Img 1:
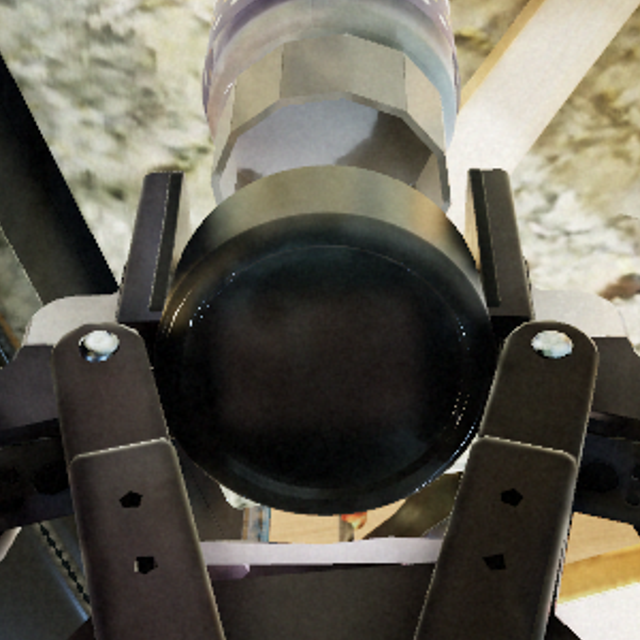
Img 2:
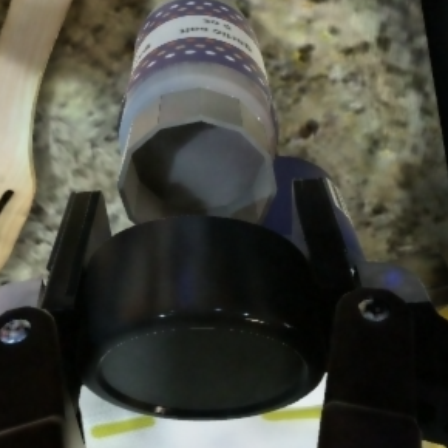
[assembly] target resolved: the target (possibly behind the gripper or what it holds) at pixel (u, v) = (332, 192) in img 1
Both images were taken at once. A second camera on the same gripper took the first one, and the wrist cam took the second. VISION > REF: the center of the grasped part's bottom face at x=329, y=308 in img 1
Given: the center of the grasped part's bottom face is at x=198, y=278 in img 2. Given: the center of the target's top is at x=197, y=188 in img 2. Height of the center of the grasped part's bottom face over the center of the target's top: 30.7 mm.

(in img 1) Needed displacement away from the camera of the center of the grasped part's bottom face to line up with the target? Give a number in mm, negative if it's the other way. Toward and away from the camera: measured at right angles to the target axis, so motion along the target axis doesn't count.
+2.3
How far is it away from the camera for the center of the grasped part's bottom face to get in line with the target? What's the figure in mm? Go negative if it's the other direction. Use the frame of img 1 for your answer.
+2.3
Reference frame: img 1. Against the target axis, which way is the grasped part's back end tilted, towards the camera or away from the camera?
towards
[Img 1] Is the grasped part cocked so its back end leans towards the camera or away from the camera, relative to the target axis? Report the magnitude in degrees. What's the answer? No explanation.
towards, 16.8°
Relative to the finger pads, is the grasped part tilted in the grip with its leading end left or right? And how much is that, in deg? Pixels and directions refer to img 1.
right, 0.4°
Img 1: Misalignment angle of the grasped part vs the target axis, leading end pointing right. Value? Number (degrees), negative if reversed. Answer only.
+0.4
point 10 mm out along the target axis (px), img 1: x=331, y=231
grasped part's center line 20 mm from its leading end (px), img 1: x=327, y=372
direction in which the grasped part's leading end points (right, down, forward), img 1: [0.00, -0.40, 0.92]
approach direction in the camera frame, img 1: [0.00, -0.64, 0.76]
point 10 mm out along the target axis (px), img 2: x=197, y=211
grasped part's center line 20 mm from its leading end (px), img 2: x=201, y=373
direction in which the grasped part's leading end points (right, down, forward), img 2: [-0.05, -0.73, 0.68]
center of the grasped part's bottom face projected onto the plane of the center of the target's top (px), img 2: x=197, y=196
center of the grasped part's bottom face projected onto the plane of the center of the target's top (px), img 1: x=332, y=181
